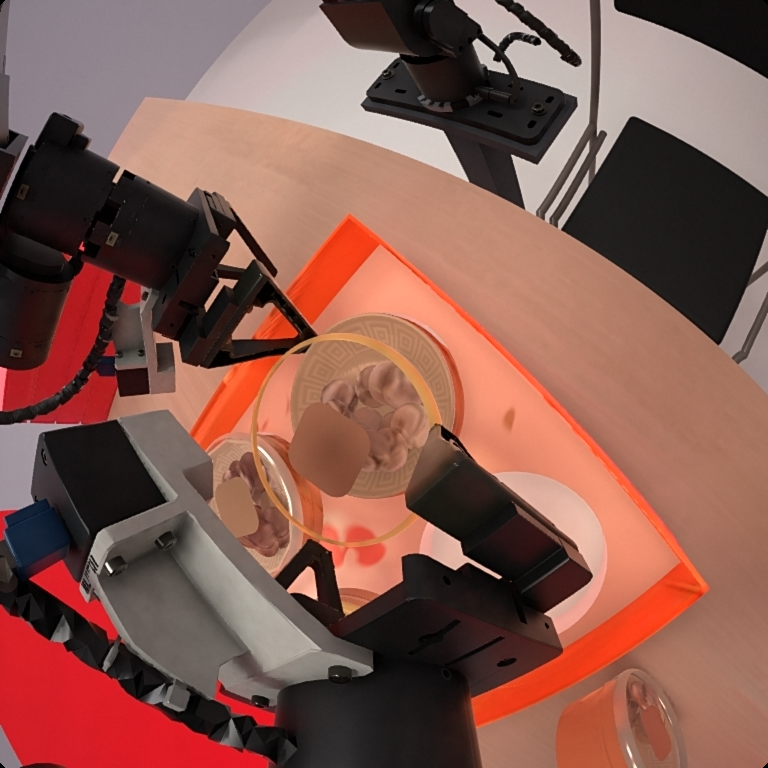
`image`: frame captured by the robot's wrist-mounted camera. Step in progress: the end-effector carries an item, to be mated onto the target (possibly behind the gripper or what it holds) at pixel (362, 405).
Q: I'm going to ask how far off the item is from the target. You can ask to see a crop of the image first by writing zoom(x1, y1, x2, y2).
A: zoom(160, 240, 600, 680)
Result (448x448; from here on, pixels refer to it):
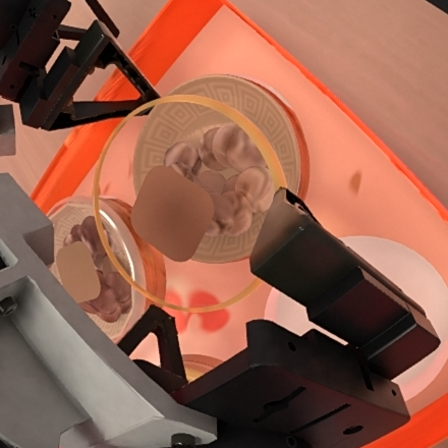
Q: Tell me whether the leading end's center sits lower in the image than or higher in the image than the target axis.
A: lower
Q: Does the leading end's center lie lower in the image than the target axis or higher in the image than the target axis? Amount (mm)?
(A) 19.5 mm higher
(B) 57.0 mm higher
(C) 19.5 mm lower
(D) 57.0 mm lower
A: C
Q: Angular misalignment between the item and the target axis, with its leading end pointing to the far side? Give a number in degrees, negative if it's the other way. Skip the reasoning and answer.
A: 4
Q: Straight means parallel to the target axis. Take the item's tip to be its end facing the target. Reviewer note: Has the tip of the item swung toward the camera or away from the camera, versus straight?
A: The tip has swung 4° away from the camera.
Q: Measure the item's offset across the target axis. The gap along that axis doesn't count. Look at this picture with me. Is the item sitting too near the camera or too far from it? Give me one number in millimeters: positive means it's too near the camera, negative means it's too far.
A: -3.4 mm
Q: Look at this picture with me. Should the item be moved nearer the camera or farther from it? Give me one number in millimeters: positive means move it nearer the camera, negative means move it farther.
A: +3.4 mm
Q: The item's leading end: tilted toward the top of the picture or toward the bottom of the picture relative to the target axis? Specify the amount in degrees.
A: 4° up
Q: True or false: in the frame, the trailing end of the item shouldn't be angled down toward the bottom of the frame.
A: True
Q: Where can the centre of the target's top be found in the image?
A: [206, 168]
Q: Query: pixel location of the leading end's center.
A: [187, 204]
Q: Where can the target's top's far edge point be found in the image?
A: [132, 171]
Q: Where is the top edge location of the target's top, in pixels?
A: [204, 74]
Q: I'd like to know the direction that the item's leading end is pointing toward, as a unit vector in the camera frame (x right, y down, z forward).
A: [0.38, 0.01, 0.93]
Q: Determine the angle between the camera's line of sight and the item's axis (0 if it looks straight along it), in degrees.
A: 29
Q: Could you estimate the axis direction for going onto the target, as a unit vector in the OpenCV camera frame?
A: [0.44, 0.08, 0.89]
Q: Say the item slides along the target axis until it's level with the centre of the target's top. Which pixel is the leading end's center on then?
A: [201, 203]
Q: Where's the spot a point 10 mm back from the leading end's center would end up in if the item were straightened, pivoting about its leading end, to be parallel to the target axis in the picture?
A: [176, 205]
